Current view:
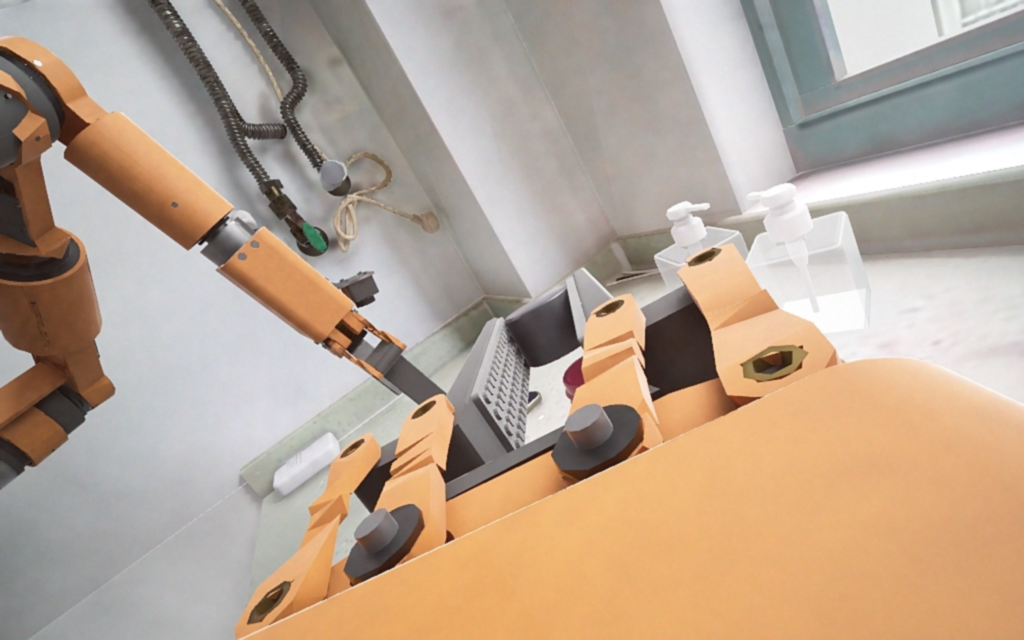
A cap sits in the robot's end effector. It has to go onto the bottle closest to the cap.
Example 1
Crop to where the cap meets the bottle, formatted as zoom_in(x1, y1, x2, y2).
zoom_in(460, 240, 650, 430)
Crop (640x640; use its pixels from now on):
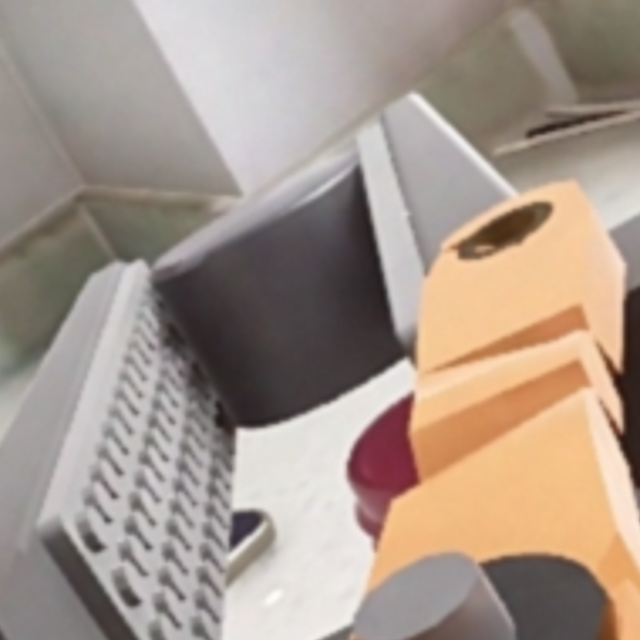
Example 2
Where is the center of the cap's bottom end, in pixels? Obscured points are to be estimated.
[343, 364]
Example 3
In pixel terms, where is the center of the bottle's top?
[440, 425]
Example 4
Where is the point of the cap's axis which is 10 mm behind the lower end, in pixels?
[295, 281]
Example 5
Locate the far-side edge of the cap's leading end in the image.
[333, 341]
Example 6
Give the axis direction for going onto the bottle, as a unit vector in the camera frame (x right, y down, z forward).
[0.49, 0.83, 0.28]
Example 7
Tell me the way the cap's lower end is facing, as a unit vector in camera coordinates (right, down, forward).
[0.50, 0.86, 0.10]
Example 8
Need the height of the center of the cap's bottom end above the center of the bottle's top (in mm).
8.0
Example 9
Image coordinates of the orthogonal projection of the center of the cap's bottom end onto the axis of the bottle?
[405, 361]
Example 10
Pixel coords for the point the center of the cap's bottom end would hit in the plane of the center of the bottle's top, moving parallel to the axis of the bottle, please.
[378, 425]
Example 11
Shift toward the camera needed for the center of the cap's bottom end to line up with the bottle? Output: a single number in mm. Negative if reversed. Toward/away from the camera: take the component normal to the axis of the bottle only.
6.8
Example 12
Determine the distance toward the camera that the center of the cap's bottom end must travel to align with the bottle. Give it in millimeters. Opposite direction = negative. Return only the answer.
6.8
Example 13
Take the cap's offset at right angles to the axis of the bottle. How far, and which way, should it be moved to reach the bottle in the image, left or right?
5.6 mm right
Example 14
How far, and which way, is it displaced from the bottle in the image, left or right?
5.6 mm left
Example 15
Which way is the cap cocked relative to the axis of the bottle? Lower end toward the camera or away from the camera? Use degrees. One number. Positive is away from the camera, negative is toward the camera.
-11
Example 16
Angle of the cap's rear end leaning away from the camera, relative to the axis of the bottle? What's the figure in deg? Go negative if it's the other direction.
11
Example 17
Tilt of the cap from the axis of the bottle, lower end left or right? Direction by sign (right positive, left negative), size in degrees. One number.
1
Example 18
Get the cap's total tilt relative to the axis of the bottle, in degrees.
11
